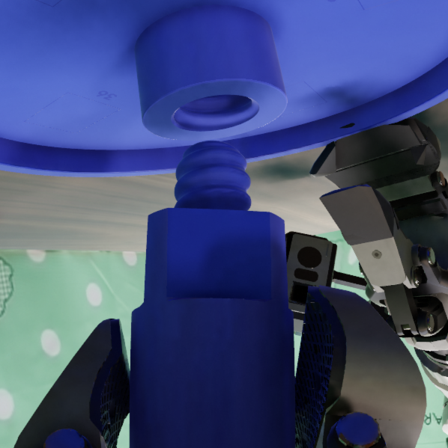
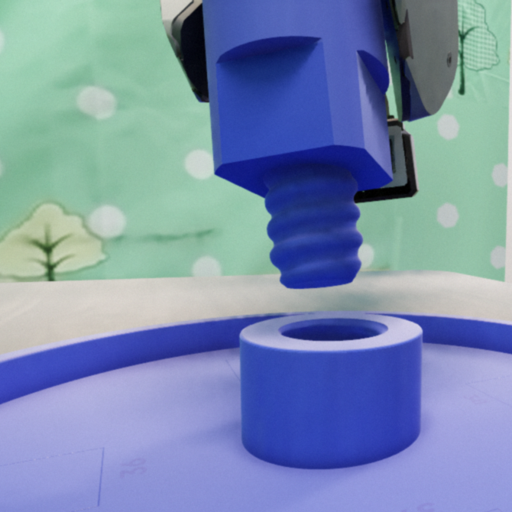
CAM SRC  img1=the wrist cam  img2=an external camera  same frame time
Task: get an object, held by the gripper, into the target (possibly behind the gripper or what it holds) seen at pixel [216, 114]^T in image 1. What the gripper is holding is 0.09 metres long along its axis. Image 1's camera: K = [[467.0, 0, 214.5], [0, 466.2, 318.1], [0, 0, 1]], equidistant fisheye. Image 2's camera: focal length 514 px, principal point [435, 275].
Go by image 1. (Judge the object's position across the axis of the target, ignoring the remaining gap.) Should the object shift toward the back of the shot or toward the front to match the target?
Toward the front
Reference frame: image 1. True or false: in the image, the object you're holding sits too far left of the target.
True
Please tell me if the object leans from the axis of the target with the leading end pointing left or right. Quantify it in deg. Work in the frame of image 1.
7.4 degrees right
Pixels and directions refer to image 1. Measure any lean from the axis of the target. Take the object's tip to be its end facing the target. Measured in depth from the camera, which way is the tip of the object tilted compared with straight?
Away from the camera
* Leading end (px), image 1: [212, 154]
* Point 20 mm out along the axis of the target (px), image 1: [226, 176]
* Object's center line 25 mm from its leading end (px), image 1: [212, 231]
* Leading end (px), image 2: [319, 284]
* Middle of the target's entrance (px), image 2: [334, 328]
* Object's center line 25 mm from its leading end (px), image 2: [310, 181]
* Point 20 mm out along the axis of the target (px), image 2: [334, 247]
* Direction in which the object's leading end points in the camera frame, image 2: [0.11, 0.99, -0.10]
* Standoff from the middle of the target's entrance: 11.4 mm
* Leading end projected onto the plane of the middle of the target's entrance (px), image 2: [319, 331]
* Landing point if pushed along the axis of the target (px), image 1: [207, 120]
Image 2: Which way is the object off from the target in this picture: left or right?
left
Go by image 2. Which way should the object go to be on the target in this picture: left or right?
right
